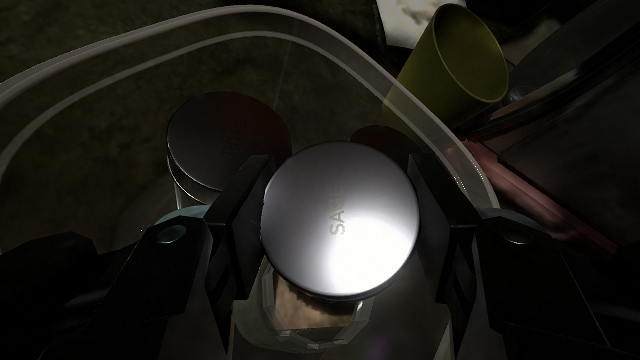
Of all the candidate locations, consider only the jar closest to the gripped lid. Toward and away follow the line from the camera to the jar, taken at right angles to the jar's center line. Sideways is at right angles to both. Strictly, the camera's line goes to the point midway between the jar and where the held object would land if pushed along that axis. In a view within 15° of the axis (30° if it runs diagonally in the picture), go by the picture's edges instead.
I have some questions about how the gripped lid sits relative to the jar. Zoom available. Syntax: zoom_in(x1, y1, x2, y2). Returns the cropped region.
zoom_in(140, 40, 460, 360)
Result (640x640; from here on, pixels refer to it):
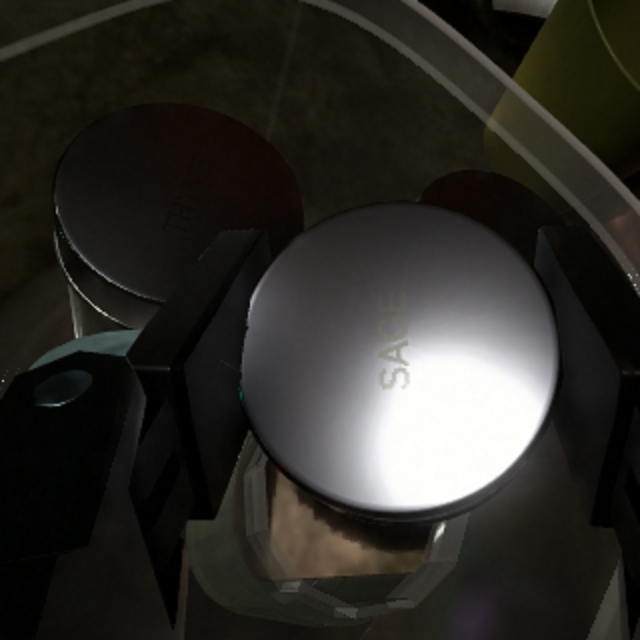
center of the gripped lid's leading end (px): [399, 368]
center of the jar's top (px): [368, 485]
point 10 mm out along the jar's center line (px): [392, 475]
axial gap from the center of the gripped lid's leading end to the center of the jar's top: 15 mm
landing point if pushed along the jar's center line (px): [364, 396]
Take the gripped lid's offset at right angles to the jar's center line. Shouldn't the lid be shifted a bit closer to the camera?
Yes
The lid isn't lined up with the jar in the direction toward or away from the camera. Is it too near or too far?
Too far
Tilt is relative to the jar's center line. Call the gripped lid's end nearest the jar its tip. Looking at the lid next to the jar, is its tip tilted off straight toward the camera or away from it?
Its tip is tilted off away from the camera.
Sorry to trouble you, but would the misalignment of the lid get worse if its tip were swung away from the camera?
Yes
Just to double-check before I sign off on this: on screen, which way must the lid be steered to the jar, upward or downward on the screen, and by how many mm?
Downward, 13 mm
